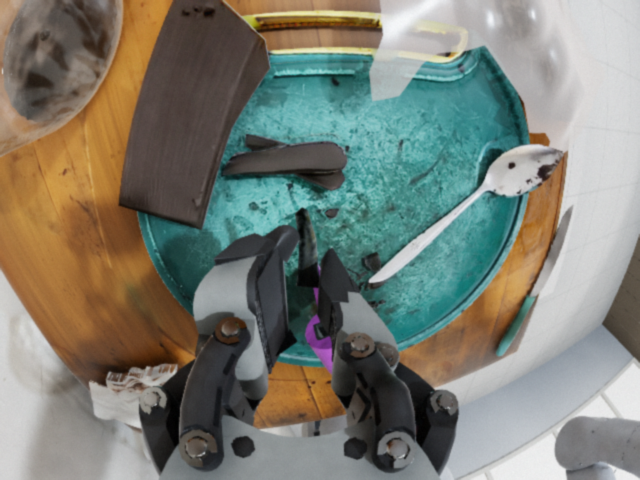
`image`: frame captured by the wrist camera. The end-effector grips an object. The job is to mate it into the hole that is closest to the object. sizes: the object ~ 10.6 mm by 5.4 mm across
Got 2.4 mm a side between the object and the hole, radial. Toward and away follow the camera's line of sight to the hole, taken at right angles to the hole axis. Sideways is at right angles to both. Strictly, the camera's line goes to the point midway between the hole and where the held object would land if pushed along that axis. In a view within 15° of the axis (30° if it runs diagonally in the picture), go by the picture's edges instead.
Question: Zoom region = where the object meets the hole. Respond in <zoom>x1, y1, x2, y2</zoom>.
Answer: <zoom>220, 160, 420, 360</zoom>
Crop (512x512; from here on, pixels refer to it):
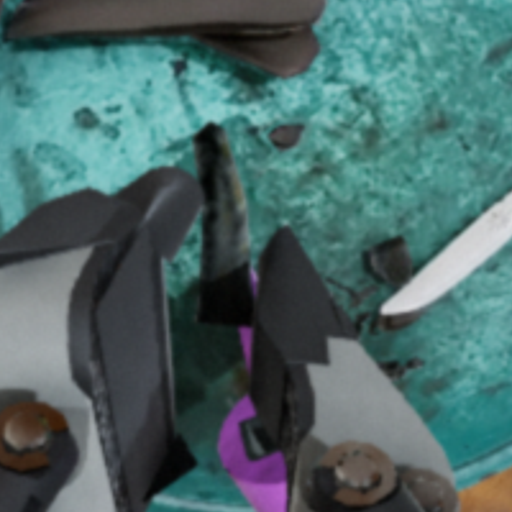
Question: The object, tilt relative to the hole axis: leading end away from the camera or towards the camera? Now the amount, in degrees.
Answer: away, 11°
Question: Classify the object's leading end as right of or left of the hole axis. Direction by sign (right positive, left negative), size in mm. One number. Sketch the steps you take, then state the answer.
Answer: Leading end at (225, 319), hole at (284, 425)
Gap along the axis ≈ 30.4 mm
Pushed straight in, it lands at (285, 423)
Its miss has a component of 1.3 px right
Scale that way ≈ 4.87 px/mm
Offset = 1.3 / 4.87 = 0.3 mm
Answer: 0.3
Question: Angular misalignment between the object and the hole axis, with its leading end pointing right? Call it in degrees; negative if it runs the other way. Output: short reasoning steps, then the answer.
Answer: Leading end at (225, 319)
30 mm back along its center line: (216, 179)
If it were straight, that would be at (151, 185)
The difference has a component of 59.2 px right
At about 6.28 px/mm, that's 59.2 / 6.28 = 9.4 mm
Its rear end leans asin(9.4 / 30) = 18° that way, so its leading end points left
Answer: -18
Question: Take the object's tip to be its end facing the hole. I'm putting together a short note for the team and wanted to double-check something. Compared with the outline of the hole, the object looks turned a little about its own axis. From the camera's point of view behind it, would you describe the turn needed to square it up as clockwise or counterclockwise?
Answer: Counterclockwise
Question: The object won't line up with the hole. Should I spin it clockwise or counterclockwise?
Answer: Spin it 16° counterclockwise.
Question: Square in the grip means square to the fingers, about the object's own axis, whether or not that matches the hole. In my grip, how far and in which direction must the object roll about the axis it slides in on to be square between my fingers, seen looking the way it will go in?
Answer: 6° counterclockwise
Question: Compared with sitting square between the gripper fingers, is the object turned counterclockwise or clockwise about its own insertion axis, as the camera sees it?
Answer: Clockwise
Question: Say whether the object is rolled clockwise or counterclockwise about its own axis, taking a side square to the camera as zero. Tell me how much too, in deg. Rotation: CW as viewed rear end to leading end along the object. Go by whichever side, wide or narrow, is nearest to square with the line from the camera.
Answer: clockwise, 9°
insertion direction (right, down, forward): [0.38, 0.79, 0.48]
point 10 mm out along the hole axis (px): (266, 394)
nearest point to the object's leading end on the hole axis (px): (224, 321)
